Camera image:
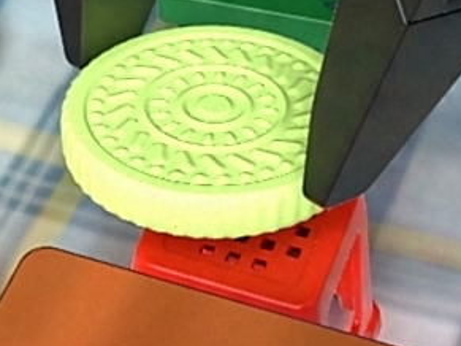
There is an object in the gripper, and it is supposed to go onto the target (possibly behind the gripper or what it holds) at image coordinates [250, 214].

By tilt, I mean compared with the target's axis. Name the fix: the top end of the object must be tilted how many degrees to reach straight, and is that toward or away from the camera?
12 degrees toward the camera
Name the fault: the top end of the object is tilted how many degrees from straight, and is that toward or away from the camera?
12 degrees away from the camera
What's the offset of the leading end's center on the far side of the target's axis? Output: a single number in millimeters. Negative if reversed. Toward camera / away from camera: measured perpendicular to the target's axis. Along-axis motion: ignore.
6.7
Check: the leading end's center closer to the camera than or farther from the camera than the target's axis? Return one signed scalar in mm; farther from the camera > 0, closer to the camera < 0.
6.7
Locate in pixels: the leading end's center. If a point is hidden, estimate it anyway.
[213, 145]
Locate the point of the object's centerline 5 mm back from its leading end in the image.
[214, 118]
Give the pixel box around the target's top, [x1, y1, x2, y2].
[125, 123, 370, 315]
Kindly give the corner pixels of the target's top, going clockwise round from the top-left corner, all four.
[193, 123], [370, 171], [314, 315], [125, 261]
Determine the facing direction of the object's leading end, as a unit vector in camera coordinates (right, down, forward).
[-0.02, 0.78, 0.62]
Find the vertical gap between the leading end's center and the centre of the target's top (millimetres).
7.5 mm
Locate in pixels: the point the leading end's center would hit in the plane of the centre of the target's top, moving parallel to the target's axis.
[212, 179]
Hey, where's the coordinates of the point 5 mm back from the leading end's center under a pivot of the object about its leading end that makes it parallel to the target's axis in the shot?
[213, 122]
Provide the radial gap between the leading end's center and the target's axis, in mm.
9.0 mm
